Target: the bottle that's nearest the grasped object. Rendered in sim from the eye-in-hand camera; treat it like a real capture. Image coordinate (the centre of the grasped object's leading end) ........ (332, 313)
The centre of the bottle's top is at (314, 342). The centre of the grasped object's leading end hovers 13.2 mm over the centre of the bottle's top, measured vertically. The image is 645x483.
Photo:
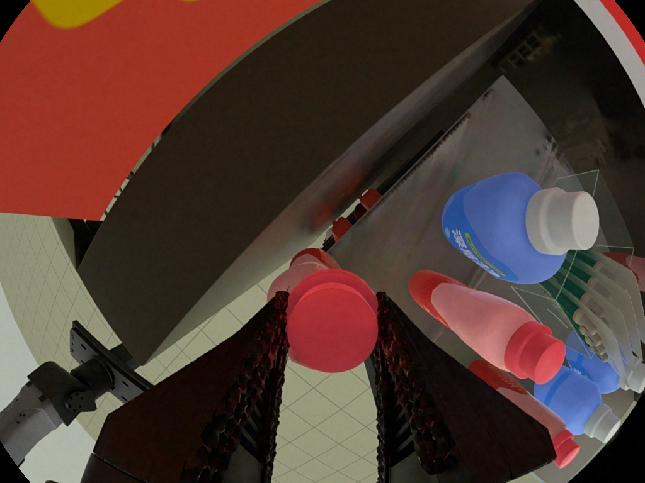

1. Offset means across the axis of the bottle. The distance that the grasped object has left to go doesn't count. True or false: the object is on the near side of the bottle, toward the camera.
True
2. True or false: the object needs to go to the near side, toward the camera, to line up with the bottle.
False
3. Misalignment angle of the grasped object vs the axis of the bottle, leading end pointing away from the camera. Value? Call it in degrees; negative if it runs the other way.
+4.8
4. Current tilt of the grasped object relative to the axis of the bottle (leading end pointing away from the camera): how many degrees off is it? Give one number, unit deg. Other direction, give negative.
+4.8
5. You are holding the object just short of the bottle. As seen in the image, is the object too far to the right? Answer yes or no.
Yes
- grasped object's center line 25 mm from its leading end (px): (332, 331)
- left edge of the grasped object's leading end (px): (287, 310)
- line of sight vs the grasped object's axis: 13.2 deg
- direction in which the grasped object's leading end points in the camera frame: [0.03, 0.05, 1.00]
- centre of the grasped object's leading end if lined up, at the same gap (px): (312, 354)
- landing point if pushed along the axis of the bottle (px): (331, 304)
